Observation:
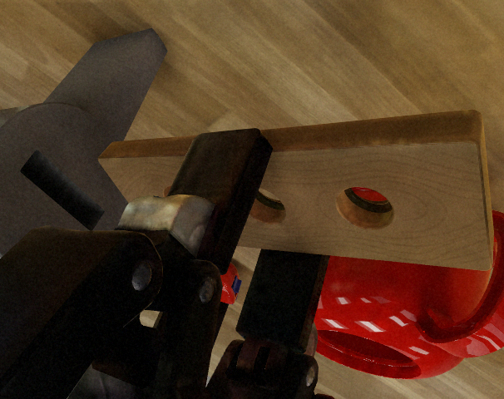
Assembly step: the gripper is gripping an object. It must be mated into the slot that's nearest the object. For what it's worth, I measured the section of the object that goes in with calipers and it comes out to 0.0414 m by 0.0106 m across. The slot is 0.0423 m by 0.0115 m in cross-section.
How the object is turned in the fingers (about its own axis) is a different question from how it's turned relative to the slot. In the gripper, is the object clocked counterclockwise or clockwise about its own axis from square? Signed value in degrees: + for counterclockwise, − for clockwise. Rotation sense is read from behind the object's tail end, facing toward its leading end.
-11

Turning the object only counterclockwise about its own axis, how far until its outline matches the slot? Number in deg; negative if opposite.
+9

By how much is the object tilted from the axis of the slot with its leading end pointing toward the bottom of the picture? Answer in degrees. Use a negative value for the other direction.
0

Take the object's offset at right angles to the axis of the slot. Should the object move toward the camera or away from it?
toward
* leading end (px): [131, 192]
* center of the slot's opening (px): [65, 192]
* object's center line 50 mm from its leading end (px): [245, 193]
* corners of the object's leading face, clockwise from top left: [110, 141], [163, 219], [150, 237], [93, 160]
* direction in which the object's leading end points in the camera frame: [-0.80, -0.02, 0.60]
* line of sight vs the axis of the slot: 37°
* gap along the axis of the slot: 33.0 mm
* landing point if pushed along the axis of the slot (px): [74, 191]
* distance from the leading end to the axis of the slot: 4.2 mm
